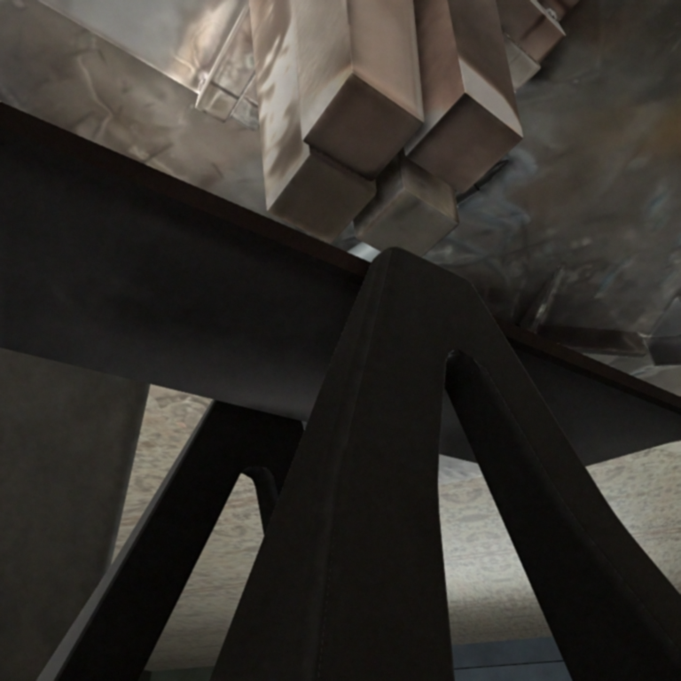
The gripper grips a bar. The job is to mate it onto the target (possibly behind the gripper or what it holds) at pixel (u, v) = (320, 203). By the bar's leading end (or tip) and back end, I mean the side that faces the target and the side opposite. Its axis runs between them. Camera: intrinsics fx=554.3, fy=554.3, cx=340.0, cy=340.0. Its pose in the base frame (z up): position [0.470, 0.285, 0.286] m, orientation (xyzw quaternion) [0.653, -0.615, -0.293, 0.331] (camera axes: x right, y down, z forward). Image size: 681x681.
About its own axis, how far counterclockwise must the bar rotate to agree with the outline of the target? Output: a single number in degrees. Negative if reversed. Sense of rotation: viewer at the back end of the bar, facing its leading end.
-0.6
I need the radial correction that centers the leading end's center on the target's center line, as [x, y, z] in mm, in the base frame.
[-1.8, 1.8, 0.0]
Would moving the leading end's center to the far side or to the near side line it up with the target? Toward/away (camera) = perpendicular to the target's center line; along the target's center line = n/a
far side
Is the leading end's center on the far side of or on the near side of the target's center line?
near side
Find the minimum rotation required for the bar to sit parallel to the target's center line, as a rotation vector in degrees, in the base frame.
[0, 8, 0]
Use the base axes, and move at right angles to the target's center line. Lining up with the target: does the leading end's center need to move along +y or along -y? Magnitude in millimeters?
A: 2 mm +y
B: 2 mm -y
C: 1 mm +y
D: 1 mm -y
A
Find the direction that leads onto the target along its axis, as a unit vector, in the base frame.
[0.00, 0.00, -1.00]
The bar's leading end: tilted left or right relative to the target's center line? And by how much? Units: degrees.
0.9° right
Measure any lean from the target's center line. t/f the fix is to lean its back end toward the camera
true
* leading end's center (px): [333, 348]
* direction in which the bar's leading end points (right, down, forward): [-0.01, -0.87, 0.50]
